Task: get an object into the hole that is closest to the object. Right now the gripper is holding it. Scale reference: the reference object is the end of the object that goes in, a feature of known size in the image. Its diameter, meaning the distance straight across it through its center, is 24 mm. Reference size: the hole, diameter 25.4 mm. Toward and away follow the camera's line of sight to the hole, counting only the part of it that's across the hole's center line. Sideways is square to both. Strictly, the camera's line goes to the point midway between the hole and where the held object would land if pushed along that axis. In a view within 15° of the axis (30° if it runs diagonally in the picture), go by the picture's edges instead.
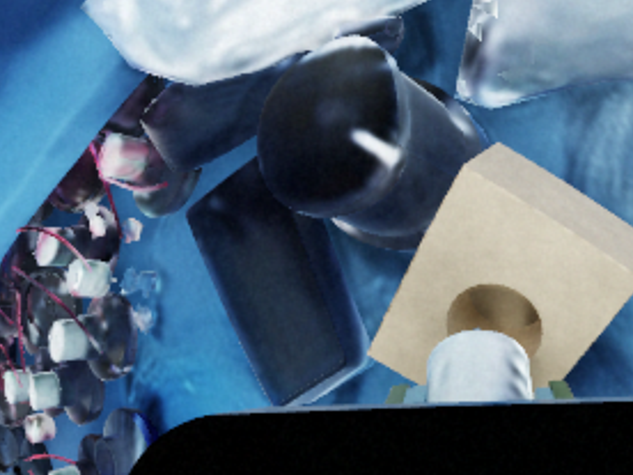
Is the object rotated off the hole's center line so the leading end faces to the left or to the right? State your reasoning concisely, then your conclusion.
Leading end at [476, 329]
20 mm back along its center line: [478, 387]
If it were straight, that would be at [456, 372]
The difference has a component of 26.3 px to the right
At about 4.45 px/mm, that's 26.3 / 4.45 = 5.9 mm
Its rear end leans asin(5.9 / 20) = 17° that way, so its leading end points to the left
Answer: left
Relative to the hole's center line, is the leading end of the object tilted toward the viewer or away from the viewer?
toward
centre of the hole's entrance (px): [493, 328]
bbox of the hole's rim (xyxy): [445, 283, 542, 370]
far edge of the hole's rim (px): [476, 365]
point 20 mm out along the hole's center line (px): [475, 371]
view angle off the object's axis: 41°
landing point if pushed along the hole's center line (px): [478, 327]
